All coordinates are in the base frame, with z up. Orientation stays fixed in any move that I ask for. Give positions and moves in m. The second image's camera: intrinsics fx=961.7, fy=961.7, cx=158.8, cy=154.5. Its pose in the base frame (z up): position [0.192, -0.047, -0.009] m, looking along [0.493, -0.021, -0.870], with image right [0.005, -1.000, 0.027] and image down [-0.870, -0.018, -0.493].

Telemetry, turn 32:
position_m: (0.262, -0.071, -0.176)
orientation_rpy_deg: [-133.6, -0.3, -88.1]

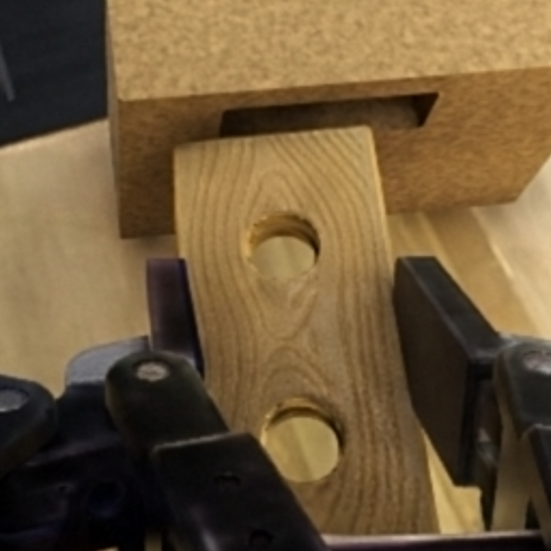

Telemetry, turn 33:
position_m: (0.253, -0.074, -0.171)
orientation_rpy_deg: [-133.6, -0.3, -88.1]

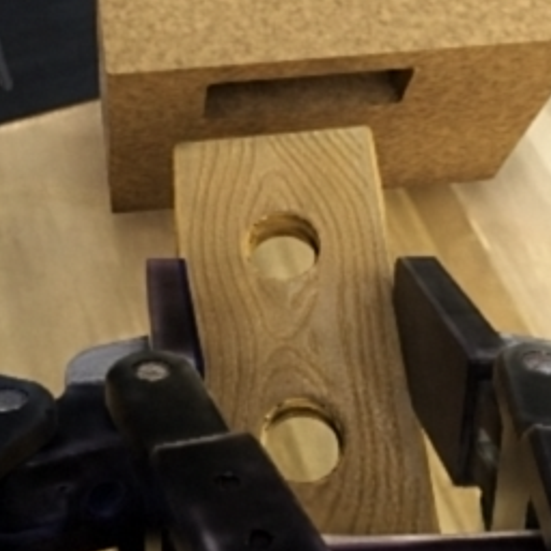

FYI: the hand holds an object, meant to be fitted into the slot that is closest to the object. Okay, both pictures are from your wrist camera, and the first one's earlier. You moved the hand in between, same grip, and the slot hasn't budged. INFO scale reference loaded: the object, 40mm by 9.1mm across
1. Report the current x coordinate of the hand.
0.253

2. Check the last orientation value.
[-133.6, -0.3, -88.1]
